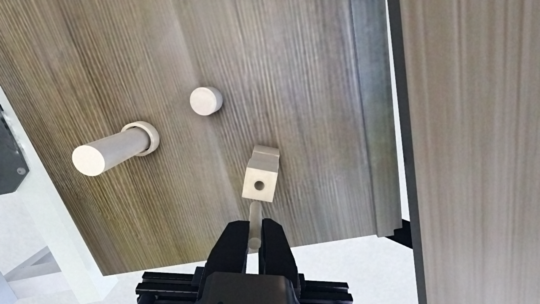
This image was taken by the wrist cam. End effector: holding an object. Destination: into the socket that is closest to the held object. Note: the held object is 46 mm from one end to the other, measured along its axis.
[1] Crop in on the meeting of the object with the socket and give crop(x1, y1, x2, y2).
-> crop(220, 160, 320, 260)
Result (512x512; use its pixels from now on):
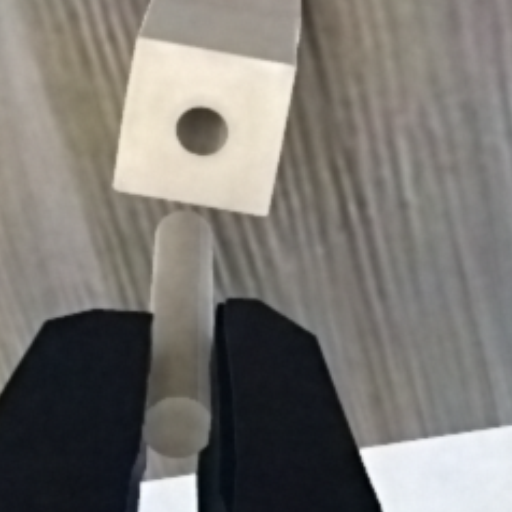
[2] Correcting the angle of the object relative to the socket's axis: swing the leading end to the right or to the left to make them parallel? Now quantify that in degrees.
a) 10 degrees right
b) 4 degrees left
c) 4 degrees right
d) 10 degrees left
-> c
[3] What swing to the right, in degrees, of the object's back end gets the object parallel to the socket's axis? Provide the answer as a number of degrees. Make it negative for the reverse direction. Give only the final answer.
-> -4
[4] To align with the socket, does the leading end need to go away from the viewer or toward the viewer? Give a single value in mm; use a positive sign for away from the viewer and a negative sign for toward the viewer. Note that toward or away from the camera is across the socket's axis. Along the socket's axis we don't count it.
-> -2.0
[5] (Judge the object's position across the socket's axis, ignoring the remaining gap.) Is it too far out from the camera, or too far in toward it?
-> Too far out from the camera, 2.0 mm.
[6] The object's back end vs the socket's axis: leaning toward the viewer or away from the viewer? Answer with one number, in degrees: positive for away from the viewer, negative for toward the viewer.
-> -2
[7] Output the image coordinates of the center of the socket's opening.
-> [201, 131]
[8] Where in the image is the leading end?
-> [183, 234]
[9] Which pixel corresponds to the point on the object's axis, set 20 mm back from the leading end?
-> [181, 305]
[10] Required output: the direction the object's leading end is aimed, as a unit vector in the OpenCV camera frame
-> [-0.04, -0.27, 0.96]
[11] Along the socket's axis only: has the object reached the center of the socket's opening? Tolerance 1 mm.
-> No
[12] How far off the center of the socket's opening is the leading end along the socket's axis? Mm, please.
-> 32.9 mm
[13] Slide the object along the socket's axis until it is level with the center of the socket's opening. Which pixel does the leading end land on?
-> [199, 141]
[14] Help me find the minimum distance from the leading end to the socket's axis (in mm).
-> 2.1 mm
